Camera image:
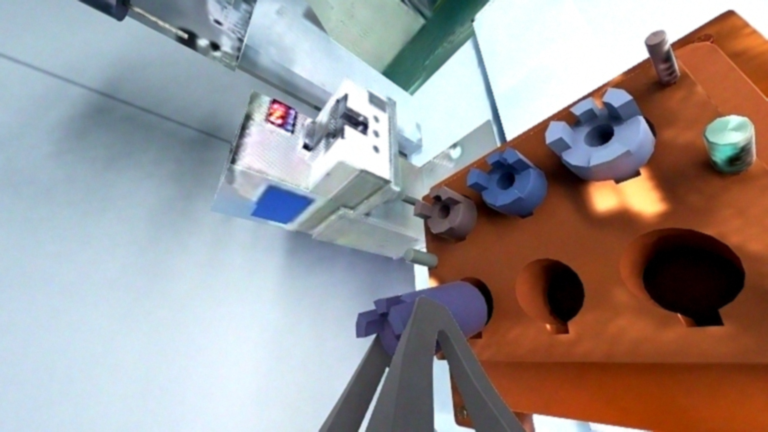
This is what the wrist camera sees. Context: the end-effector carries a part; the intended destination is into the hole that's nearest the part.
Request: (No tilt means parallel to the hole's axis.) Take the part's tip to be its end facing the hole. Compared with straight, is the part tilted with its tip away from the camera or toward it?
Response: It's tilted with its tip away from the camera.
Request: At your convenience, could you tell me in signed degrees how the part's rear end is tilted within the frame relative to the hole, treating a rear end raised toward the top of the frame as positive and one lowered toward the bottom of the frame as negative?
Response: -14°
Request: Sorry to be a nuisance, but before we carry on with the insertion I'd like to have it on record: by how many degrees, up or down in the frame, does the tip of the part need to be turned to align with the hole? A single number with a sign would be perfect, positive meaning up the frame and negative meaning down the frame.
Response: -14°
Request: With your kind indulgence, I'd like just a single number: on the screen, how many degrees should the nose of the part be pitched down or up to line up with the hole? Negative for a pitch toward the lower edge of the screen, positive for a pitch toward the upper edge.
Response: -14°
